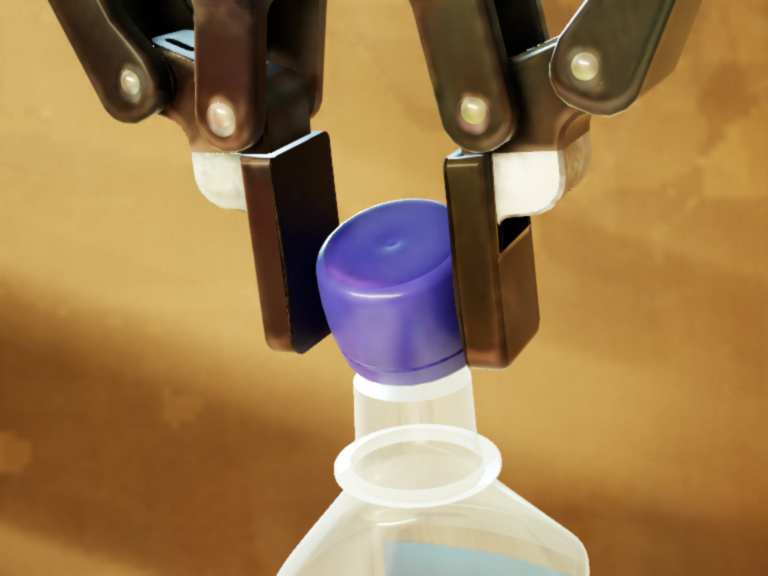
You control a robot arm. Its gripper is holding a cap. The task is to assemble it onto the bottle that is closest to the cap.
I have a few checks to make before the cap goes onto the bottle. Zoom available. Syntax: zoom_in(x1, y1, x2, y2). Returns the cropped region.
zoom_in(250, 100, 580, 430)
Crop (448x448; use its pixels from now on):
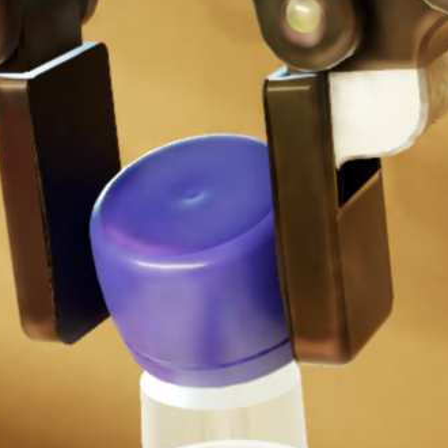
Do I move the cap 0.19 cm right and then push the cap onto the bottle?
No. That move goes the wrong way. Tilt the cap's upper end 10 deg right and 20 deg away from the camera, pivoting on its bottom. Shift the cap 0.19 cm left. Then guide it straight on.
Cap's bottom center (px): [229, 315]
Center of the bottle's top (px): [220, 375]
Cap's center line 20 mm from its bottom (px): [195, 205]
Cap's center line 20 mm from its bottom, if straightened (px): [221, 179]
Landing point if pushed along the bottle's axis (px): [233, 376]
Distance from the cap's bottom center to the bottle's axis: 0.20 cm
